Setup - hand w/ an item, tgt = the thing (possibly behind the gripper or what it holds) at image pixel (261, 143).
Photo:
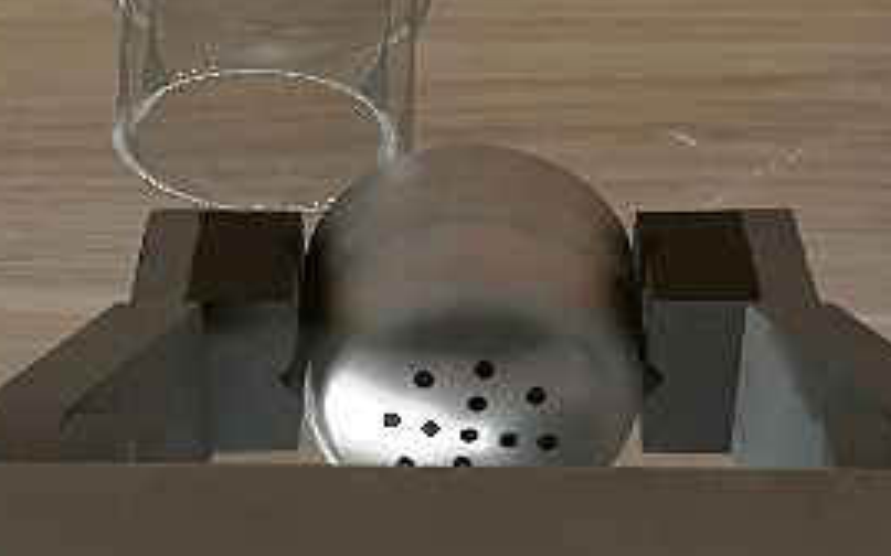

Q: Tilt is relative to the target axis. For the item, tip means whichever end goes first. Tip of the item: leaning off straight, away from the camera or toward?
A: Away
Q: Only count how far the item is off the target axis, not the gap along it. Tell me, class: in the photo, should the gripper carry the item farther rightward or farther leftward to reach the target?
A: It should carry it farther leftward.
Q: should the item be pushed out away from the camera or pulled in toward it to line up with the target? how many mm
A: pulled in toward the camera, 4.0 mm
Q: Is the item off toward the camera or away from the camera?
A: away from the camera
